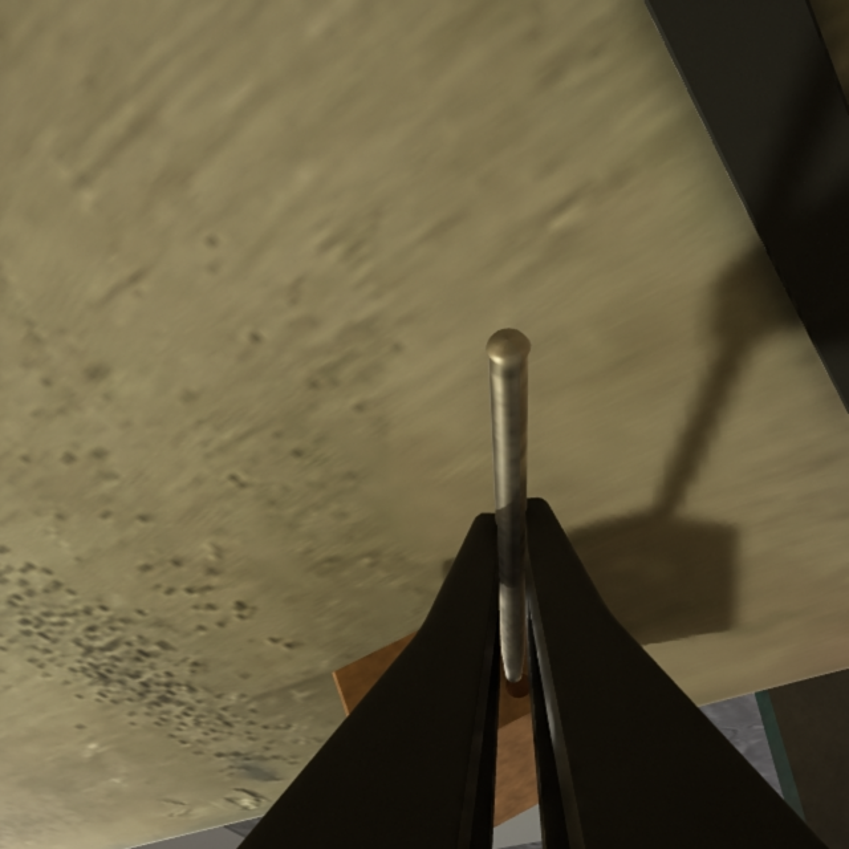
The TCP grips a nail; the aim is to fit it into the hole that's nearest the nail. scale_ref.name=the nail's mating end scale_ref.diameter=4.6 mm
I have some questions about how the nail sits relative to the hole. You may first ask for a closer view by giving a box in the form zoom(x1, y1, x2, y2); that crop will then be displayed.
zoom(420, 580, 570, 730)
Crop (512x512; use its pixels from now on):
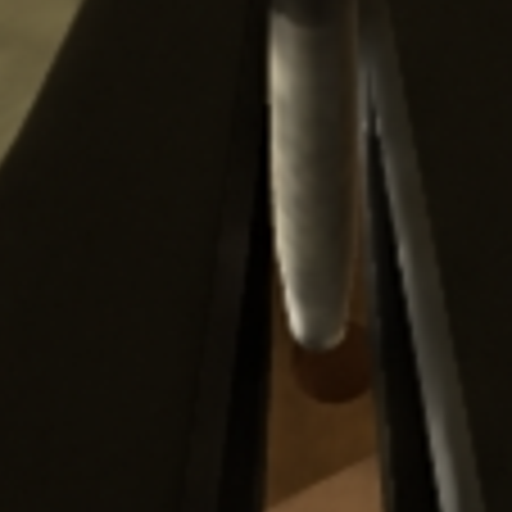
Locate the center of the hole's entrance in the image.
(335, 361)
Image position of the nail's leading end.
(318, 325)
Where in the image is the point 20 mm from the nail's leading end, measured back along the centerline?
(315, 180)
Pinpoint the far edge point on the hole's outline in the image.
(323, 321)
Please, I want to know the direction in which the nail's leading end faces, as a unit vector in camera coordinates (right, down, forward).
[0.10, 0.65, 0.75]
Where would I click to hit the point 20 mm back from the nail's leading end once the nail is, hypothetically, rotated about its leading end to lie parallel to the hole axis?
(260, 131)
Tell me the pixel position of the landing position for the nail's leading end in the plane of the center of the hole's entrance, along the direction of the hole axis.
(329, 360)
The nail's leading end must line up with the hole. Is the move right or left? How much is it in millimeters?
0 mm
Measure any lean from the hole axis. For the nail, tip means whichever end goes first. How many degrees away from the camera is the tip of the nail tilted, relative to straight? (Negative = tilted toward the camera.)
11.0°
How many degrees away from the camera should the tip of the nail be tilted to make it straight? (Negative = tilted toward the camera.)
-11.0°
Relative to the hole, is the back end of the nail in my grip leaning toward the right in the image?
Yes
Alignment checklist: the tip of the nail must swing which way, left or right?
right
